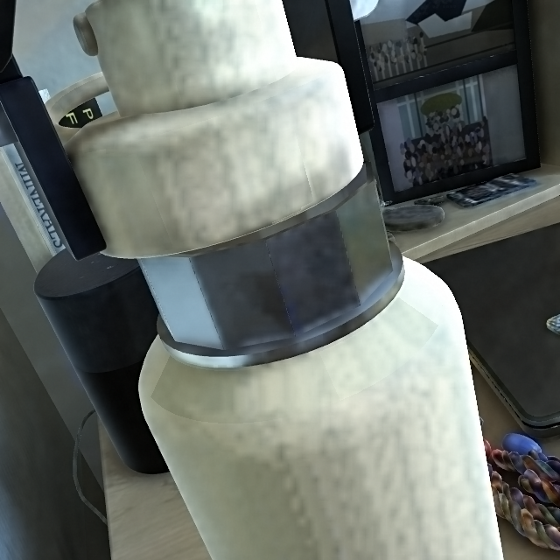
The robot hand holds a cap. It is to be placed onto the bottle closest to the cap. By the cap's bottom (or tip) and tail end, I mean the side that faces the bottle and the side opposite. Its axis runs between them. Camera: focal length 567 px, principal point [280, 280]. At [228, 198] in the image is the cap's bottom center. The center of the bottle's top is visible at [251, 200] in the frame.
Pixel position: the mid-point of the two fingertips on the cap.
[233, 209]

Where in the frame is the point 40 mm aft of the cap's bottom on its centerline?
[173, 34]

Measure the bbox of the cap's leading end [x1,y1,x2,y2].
[95, 150, 364, 260]

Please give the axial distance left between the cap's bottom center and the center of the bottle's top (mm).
2 mm

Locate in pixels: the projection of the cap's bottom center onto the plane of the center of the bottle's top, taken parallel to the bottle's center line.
[230, 203]

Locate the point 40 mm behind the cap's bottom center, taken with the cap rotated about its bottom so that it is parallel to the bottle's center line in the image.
[173, 34]

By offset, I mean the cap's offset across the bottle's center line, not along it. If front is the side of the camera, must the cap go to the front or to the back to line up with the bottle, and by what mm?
To the front, 3 mm.

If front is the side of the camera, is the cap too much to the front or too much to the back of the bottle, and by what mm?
Too much to the back, 3 mm.

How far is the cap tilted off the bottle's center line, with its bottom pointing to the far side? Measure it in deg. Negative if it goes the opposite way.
-1

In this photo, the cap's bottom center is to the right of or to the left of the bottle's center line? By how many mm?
Left, 5 mm

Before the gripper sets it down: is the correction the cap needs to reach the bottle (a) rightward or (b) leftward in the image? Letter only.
a
